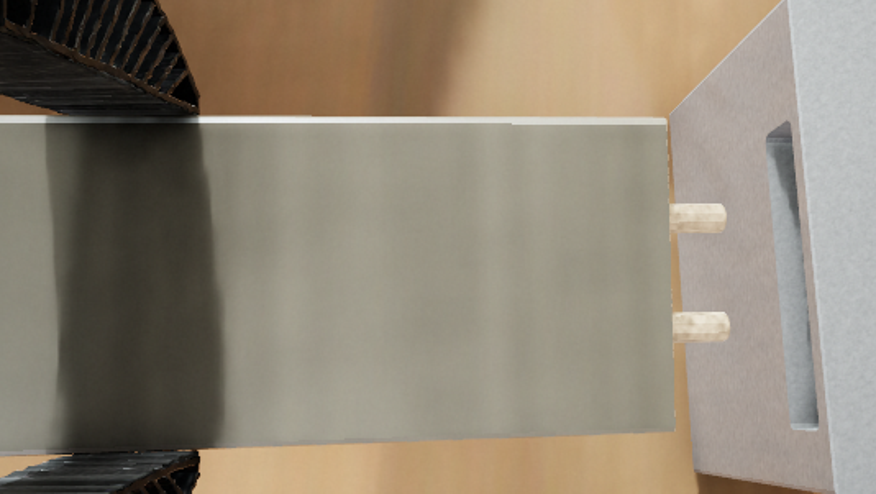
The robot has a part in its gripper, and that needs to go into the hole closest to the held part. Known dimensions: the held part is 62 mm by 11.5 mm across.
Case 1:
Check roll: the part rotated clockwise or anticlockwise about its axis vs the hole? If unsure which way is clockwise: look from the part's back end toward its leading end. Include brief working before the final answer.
Across its leading end, its midline runs from [722, 205] to [727, 339]
Matched to the hole, that would run from [719, 206] to [730, 339]
So it's rolled about 8° clockwise
So: clockwise
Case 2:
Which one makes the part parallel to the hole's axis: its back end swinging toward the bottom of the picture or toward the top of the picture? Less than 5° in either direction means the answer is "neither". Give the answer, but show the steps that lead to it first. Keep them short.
Leading end at [724, 272]
50 mm back along its center line: [480, 276]
If it were straight, that would be at [480, 275]
The difference has a component of 0.9 px toward the bottom of the picture
At about 5.09 px/mm, that's 0.9 / 5.09 = 0.2 mm
Its back end leans asin(0.2 / 50) = 0° that way
So: neither
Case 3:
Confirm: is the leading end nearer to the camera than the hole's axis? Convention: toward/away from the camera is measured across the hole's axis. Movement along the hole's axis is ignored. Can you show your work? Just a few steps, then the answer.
Leading end at [724, 272], hole at [790, 273]
Gap along the axis ≈ 17.0 mm
Pushed straight in, it lands at [804, 271]
Its miss has a component of 14.2 px nearer to the camera
Scale that way ≈ 2.02 px/mm
Offset = 14.2 / 2.02 = 7.0 mm
So: yes
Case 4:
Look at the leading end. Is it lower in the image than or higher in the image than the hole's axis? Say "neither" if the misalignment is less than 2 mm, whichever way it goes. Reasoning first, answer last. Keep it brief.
Leading end at [724, 272], hole at [790, 273]
Gap along the axis ≈ 17.0 mm
Pushed straight in, it lands at [804, 271]
Its miss has a component of 2.6 px toward the top of the picture
Scale that way ≈ 4.8 px/mm
Offset = 2.6 / 4.8 = 0.5 mm
So: neither
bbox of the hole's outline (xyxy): [764, 117, 819, 430]
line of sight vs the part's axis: 70°
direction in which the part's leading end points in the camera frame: [0.99, -0.01, 0.12]
